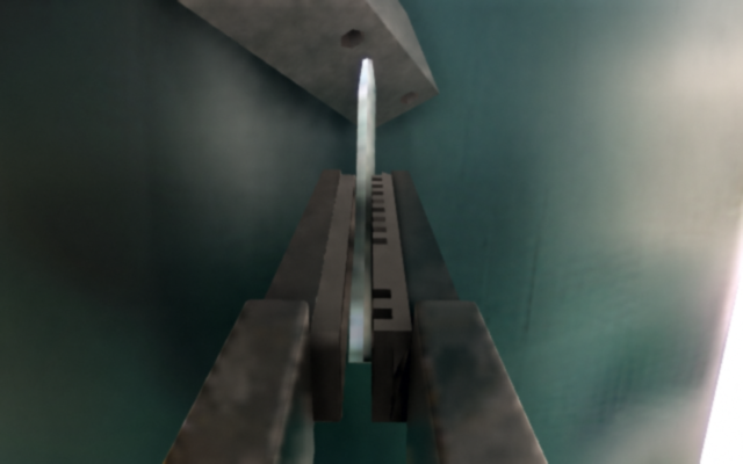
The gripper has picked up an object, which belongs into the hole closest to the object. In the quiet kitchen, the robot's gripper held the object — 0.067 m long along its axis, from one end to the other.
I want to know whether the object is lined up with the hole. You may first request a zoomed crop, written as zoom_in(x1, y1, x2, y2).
zoom_in(250, 0, 490, 240)
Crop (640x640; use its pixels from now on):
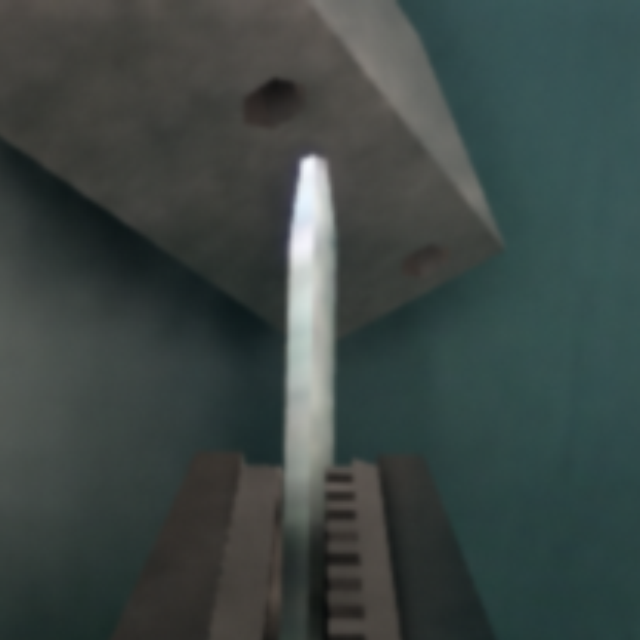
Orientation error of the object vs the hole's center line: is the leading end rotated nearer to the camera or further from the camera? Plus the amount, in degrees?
Further, 6 deg
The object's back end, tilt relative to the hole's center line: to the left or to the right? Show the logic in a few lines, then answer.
Leading end at [313, 164]
30 mm back along its center line: [308, 484]
If it were straight, that would be at [428, 472]
The difference has a component of 115.3 px to the left
At about 12.53 px/mm, that's 115.3 / 12.53 = 9.2 mm
Its back end leans asin(9.2 / 30) = 18° that way, so its leading end points to the right
=> Left
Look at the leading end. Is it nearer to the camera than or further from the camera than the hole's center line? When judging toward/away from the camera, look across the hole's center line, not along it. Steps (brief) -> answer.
Leading end at [313, 164], hole at [274, 104]
Gap along the axis ≈ 14.1 mm
Pushed straight in, it lands at [265, 33]
Its miss has a component of 68.7 px nearer to the camera
Scale that way ≈ 7.01 px/mm
Offset = 68.7 / 7.01 = 9.8 mm
=> Nearer
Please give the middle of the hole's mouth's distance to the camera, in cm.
13.4 cm
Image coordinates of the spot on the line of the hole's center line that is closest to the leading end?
[319, 226]
